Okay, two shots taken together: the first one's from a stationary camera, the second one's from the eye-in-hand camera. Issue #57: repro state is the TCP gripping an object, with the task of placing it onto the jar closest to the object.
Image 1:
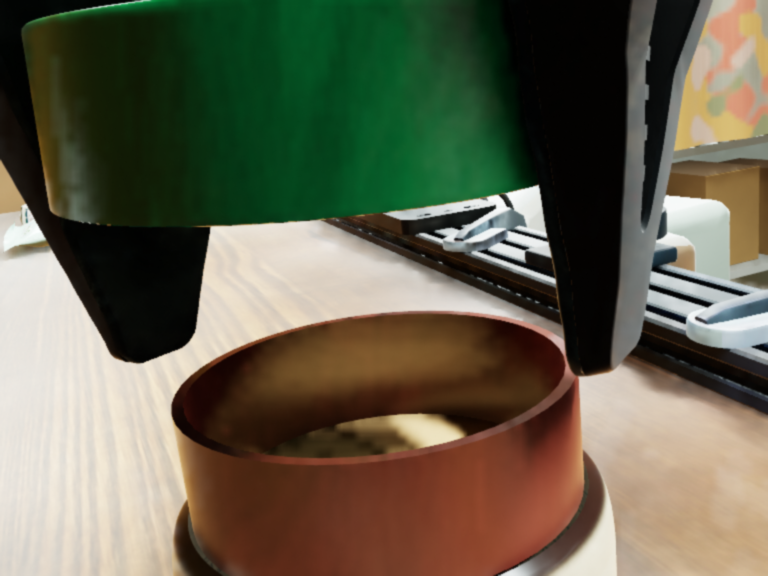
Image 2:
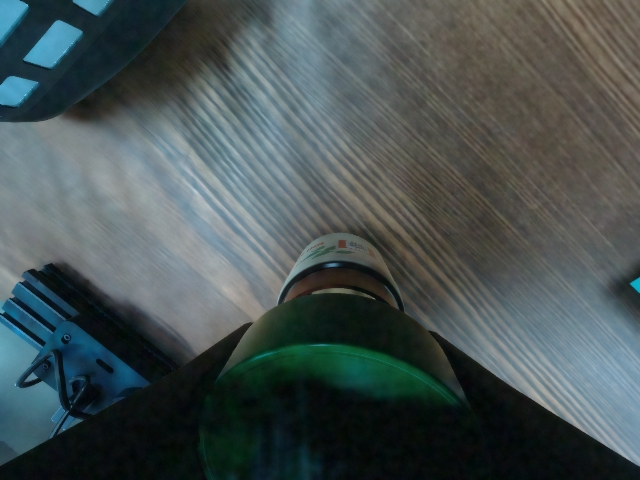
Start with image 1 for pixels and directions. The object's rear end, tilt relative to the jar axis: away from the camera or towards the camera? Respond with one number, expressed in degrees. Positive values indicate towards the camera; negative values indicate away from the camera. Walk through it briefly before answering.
If it were straight, the object would be seen about 83° from end-on
It's seen about 83° from end-on
Its rear end leans 83 - 83 = 0°
Final answer: 0
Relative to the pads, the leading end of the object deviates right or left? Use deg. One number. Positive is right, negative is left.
-3
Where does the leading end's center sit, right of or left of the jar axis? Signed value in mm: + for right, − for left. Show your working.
Leading end at (323, 174), jar at (373, 369)
Gap along the axis ≈ 30.2 mm
Pushed straight on, it lands at (350, 388)
Its miss has a component of 25.7 px left
Scale that way ≈ 6.94 px/mm
Offset = 25.7 / 6.94 = 3.7 mm
Final answer: -3.7
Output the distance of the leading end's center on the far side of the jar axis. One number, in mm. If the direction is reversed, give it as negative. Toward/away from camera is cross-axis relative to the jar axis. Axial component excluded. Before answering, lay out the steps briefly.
Image 1: leading end at (323, 174), jar at (373, 369)
Image 2: leading end at (337, 393), jar at (338, 347)
Let g be the gap along the axis, d the offset away from image 1's camera, and s the offset to the right in image 1
s ≈ -3.7 mm
In image 1 it looks 26.0 mm out along the axis: 0.94 g + 0.35 d + 0.01 s = 26.0
In image 2 it looks 0.1 mm across the axis (right is positive): 0.48 d - 0.88 s = 0.1
Solving: g = 30.1 mm, d = -6.6 mm
Final answer: -6.6
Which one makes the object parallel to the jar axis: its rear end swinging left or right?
Left
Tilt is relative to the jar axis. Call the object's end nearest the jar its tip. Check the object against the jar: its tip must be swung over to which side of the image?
Right
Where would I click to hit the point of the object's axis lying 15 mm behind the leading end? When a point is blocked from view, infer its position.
(311, 56)
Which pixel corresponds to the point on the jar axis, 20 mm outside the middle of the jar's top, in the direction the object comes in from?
(358, 237)
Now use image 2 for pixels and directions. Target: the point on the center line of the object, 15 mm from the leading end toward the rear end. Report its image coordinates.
(334, 444)
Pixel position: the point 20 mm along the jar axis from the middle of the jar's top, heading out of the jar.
(337, 385)
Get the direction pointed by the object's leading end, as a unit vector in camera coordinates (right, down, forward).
[0.12, -0.26, 0.96]
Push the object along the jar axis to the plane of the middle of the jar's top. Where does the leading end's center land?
(339, 332)
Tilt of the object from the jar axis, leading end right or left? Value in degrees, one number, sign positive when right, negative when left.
2
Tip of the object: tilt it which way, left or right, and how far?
2° to the left
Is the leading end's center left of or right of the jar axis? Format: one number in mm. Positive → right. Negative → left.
0.1
